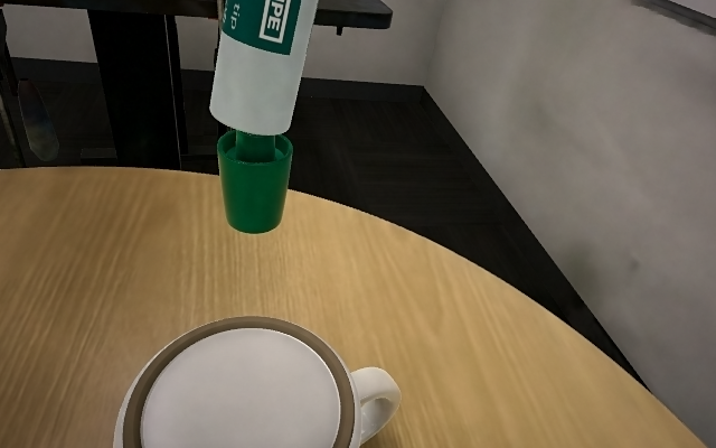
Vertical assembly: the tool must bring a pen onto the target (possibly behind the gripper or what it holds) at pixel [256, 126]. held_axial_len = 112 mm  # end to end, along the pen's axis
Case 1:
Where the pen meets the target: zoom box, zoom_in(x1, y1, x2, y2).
zoom_in(170, 0, 370, 200)
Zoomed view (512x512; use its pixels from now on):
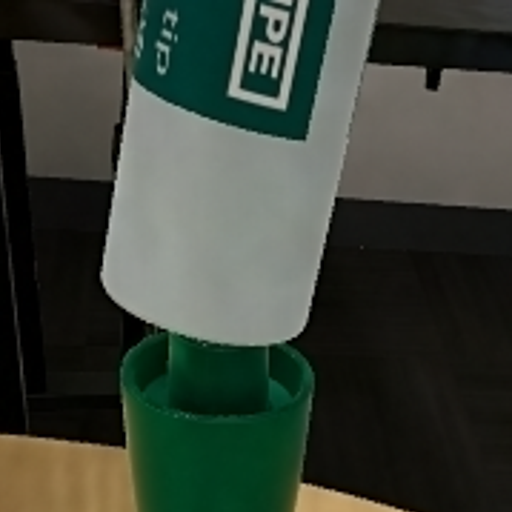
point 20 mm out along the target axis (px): (224, 113)
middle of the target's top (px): (219, 323)
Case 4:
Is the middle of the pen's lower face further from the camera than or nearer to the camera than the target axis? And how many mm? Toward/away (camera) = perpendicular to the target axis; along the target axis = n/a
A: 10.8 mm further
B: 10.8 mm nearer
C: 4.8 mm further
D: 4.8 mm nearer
D
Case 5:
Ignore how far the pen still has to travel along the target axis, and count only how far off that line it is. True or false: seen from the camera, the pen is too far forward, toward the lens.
True
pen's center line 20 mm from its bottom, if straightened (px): (208, 74)
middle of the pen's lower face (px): (205, 303)
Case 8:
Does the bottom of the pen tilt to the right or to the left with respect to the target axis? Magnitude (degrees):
left, 9.2 degrees
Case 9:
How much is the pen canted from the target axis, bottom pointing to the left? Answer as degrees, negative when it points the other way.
9.2
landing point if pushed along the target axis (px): (204, 347)
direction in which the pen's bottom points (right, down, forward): [-0.29, 0.82, 0.50]
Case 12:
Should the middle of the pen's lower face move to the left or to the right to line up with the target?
right
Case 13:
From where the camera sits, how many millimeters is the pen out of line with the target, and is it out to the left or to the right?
1.3 mm, to the left
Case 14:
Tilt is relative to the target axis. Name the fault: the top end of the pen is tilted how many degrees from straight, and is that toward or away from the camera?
5.5 degrees away from the camera
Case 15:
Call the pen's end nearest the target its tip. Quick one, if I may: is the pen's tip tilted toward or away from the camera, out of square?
Toward
